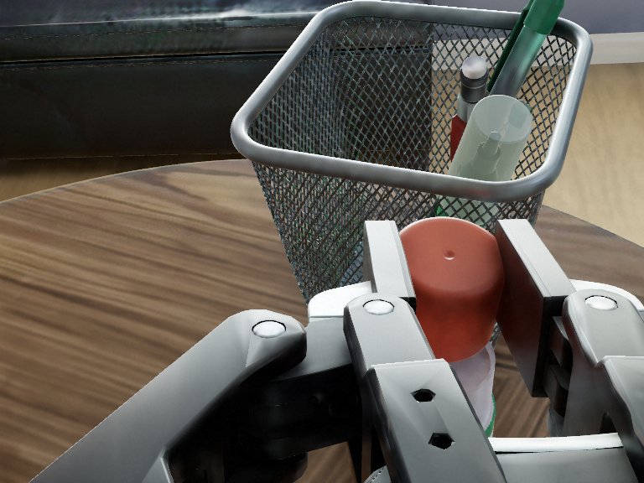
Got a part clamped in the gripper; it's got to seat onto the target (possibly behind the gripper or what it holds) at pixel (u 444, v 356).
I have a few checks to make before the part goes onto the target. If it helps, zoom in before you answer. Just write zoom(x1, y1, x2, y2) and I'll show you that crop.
zoom(340, 200, 570, 430)
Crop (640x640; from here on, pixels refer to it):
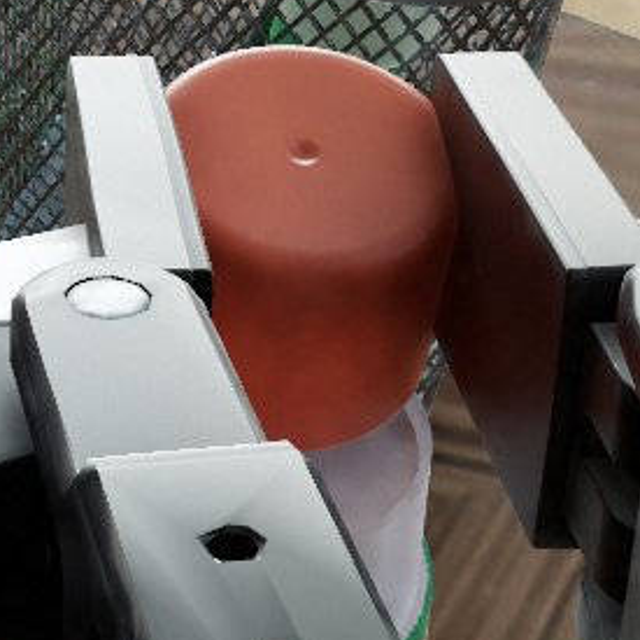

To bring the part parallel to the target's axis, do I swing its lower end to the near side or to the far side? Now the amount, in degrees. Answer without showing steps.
Near side, 0.8°

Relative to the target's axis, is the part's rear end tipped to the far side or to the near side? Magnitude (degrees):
Near side, 0.8°

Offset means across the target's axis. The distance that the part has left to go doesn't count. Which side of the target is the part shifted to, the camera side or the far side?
The far side, 7.2 mm.

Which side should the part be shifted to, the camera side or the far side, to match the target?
The camera side, 7.2 mm.

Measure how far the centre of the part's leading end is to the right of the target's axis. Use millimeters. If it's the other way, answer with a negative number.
-2.0

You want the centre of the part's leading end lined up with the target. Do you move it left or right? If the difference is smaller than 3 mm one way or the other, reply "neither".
neither

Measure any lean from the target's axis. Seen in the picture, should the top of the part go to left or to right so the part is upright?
left

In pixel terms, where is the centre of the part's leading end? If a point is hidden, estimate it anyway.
[270, 327]

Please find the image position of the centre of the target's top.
[290, 434]

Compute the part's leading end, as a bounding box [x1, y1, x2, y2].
[116, 211, 425, 455]

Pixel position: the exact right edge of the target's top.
[433, 442]

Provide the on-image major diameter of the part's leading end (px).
313 px

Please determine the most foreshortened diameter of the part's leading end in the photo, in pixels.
238 px

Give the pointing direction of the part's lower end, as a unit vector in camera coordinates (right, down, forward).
[-0.01, 0.70, 0.71]

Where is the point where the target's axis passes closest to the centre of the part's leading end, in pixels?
[292, 395]

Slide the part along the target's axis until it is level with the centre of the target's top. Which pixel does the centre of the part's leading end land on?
[269, 366]

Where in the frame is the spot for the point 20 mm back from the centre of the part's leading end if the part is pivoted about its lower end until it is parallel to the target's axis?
[276, 160]

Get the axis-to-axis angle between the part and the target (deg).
5.6°
